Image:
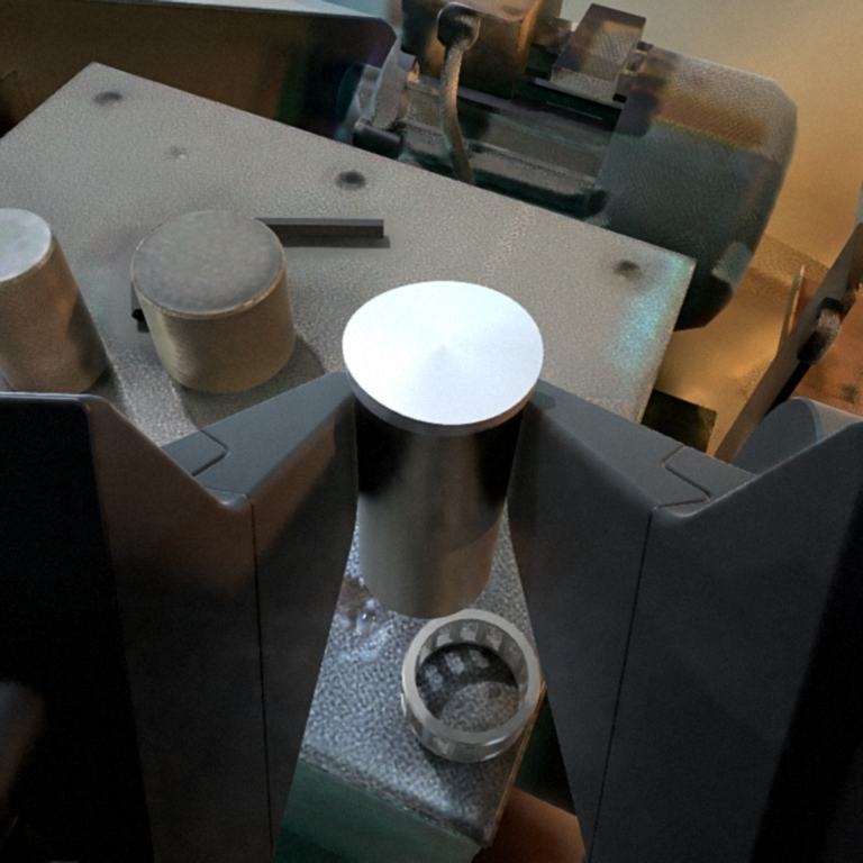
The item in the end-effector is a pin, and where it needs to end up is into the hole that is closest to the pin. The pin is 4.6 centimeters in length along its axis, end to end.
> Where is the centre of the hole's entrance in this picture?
(471, 673)

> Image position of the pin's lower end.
(425, 560)

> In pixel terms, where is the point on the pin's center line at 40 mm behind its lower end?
(440, 379)

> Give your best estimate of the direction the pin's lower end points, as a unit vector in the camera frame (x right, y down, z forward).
[-0.05, 0.63, 0.78]

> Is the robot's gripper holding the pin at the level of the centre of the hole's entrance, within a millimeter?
no

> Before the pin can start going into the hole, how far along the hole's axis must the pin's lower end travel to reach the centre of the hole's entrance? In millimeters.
31.5 mm

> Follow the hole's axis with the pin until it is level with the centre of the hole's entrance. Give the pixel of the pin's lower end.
(417, 634)

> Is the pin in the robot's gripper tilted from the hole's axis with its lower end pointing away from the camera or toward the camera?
toward

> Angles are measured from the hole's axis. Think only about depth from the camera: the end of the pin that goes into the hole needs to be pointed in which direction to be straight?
Away from the camera

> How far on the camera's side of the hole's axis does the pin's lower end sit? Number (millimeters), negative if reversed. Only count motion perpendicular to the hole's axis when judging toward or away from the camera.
-5.0

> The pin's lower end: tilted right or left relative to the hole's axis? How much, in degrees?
right, 1°

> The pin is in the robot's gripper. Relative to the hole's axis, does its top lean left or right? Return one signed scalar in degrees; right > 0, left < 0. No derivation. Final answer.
-1
